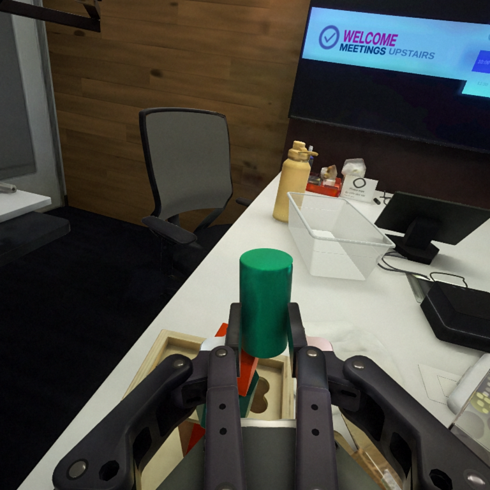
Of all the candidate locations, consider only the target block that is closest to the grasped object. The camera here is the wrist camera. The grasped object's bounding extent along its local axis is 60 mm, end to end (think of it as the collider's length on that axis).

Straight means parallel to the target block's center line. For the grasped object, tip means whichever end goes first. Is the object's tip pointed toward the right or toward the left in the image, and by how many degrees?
Toward the right, 9°
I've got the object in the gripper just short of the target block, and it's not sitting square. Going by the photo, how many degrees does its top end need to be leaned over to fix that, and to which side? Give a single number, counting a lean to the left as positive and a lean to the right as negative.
-9°
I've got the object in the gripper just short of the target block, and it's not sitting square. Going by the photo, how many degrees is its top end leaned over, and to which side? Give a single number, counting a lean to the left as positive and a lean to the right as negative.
9°
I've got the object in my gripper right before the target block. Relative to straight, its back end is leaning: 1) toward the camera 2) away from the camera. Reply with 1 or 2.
2
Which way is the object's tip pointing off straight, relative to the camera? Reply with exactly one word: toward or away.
toward
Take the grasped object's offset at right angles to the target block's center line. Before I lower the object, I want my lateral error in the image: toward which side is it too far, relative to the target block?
The right.
